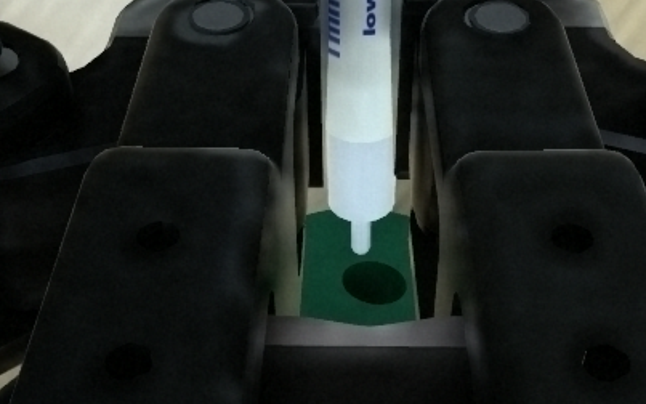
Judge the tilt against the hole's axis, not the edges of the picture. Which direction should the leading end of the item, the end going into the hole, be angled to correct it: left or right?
left

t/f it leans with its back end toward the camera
true

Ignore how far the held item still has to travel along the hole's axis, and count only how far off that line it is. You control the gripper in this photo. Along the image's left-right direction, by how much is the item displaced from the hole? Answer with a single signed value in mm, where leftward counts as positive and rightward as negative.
+2.9 mm

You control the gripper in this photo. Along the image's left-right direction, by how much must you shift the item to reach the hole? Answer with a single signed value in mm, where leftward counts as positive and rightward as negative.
-2.9 mm

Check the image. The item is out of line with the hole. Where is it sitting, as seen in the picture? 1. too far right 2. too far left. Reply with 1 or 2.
2

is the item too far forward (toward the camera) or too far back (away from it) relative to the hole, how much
too far forward, 2.0 mm
